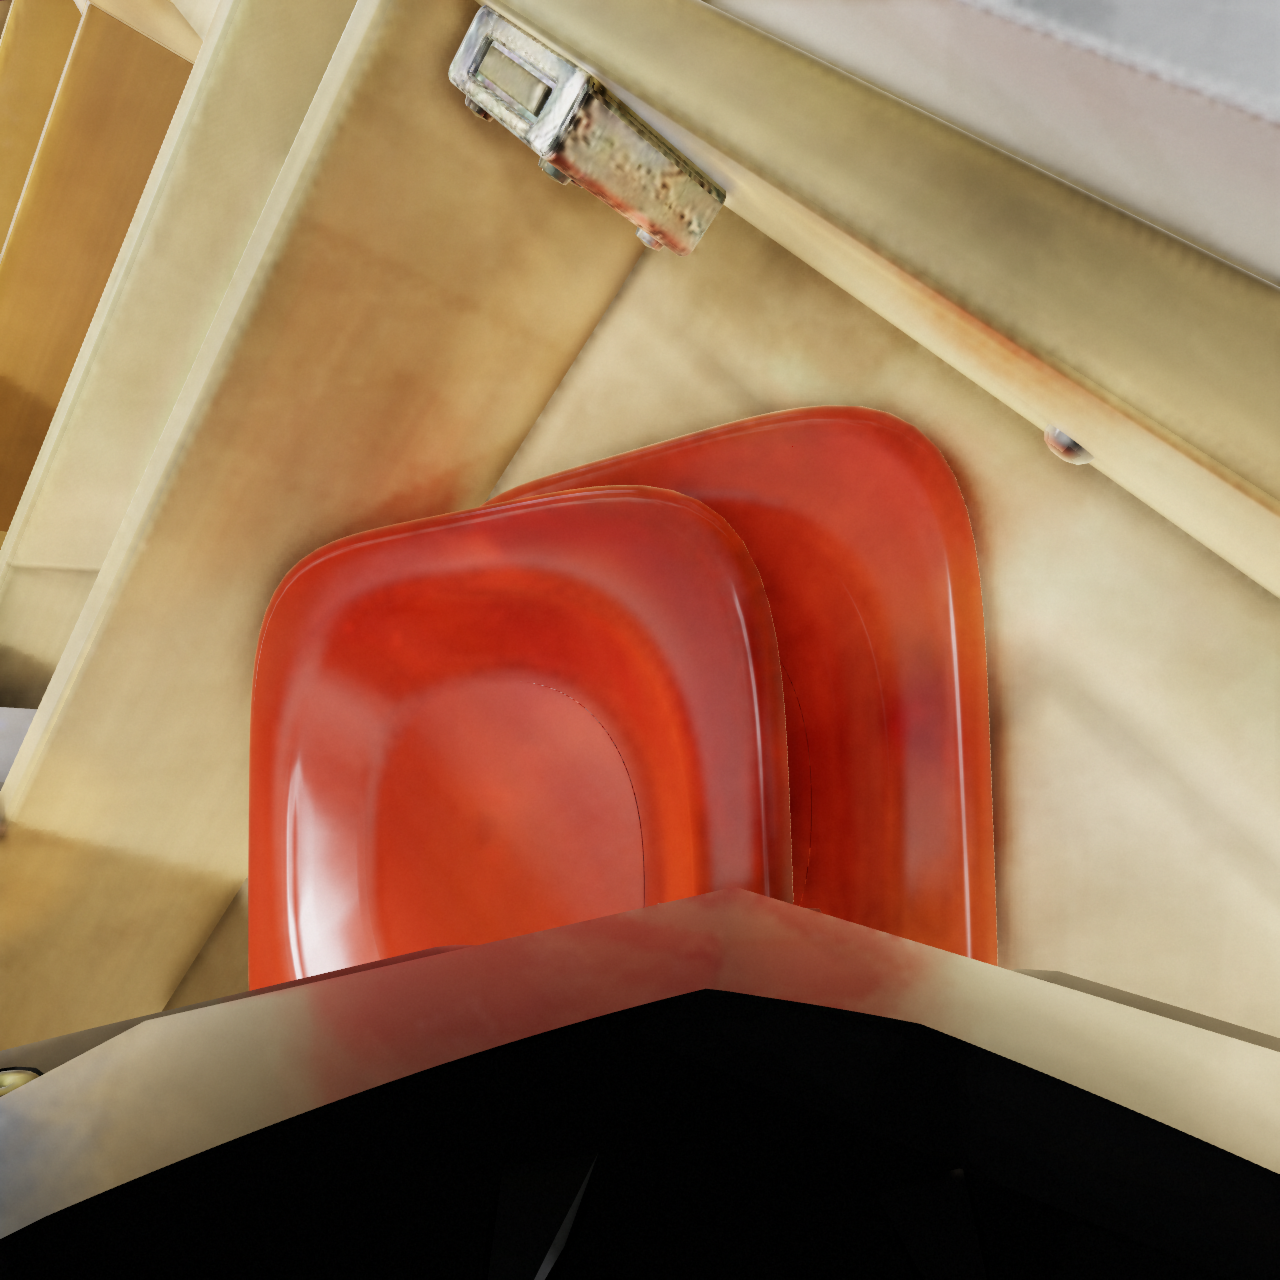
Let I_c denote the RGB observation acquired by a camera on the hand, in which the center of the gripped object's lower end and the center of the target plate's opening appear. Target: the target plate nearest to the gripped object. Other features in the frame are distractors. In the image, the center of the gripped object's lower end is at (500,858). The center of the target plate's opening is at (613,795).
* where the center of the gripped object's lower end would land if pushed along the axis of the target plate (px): (540,855)
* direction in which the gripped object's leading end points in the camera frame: [0.57, 0.05, 0.82]
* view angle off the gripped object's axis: 44.6°
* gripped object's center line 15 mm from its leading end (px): (449,869)
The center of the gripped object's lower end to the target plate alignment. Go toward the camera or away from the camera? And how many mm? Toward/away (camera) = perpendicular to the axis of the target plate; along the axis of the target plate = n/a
toward, 23.2 mm
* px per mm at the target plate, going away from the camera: 3.4
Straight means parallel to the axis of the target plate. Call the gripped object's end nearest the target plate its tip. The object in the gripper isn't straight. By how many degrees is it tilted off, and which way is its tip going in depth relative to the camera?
5.3°, tip away from the camera
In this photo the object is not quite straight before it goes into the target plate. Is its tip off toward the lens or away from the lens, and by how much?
Away from the lens, 5.3°
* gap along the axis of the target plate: 11.9 mm
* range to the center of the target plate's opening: 19.8 cm
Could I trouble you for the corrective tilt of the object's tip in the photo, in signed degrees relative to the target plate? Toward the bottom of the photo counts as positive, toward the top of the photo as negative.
+5.6°
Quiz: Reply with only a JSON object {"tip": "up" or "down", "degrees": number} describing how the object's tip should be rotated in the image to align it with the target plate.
{"tip": "down", "degrees": 5.6}
